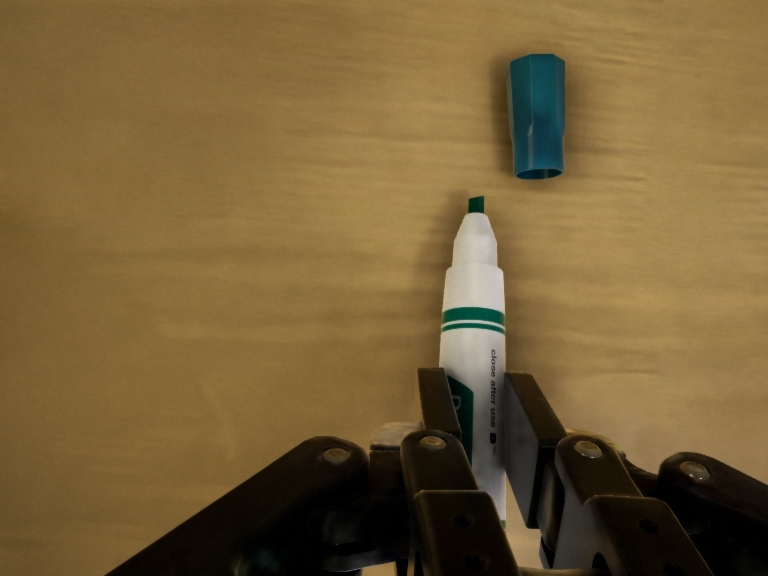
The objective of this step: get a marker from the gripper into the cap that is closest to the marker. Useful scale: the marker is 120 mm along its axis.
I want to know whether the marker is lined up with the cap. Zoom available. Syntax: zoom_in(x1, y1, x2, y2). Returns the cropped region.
zoom_in(340, 90, 630, 380)
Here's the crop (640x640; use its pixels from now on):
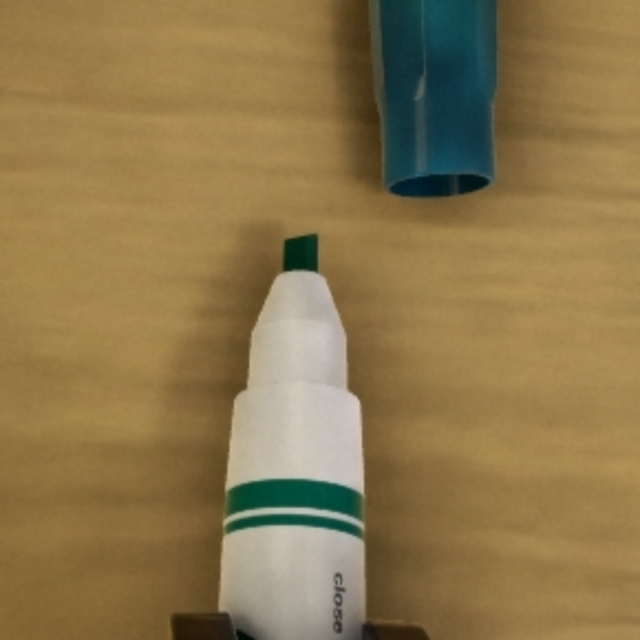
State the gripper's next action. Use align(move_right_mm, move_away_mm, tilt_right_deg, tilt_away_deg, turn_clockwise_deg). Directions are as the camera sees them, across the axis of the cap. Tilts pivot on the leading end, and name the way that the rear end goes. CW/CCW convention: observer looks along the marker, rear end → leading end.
align(17.7, 4.6, 2, 15, 0)
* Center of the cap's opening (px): (439,185)
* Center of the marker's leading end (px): (304,230)
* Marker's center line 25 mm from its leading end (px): (299,409)
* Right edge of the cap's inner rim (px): (489,182)
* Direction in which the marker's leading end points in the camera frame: [0.07, -0.95, 0.31]
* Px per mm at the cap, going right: 7.7
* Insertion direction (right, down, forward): [-0.02, -1.00, 0.07]
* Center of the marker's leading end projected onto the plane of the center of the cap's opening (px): (302,186)
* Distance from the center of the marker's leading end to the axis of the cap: 1.83 cm
